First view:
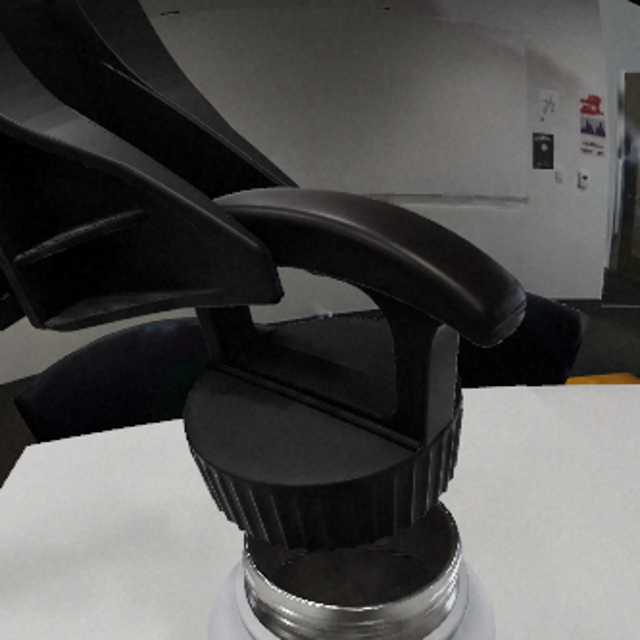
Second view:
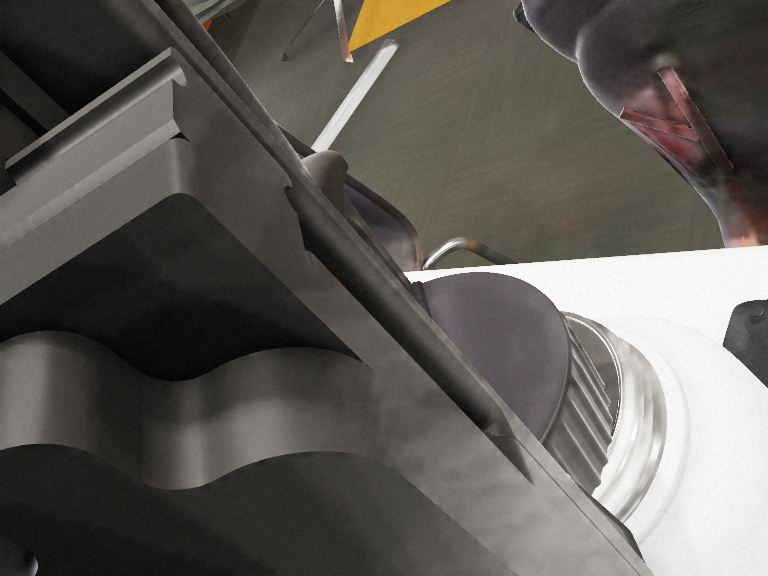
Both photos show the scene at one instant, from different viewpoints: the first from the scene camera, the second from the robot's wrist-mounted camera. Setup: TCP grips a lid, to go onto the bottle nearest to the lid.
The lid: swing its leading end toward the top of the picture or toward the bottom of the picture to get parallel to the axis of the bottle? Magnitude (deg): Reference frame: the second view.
up, 12°
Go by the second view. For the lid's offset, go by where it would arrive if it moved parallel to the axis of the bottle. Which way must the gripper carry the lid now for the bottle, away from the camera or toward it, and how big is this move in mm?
Away from the camera, 7.8 mm.
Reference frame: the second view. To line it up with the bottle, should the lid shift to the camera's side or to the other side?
the other side
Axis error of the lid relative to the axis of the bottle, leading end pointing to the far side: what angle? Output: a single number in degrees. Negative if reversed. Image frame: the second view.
+2
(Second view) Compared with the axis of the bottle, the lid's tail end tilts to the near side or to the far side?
near side
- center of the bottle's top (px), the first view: (351, 529)
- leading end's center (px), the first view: (330, 450)
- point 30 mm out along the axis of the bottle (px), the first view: (349, 427)
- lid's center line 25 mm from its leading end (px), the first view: (317, 374)
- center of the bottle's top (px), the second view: (515, 415)
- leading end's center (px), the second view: (463, 455)
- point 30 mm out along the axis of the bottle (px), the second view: (434, 359)
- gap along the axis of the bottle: 15.0 mm
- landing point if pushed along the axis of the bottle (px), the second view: (504, 480)
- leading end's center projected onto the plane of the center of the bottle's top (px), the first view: (332, 496)
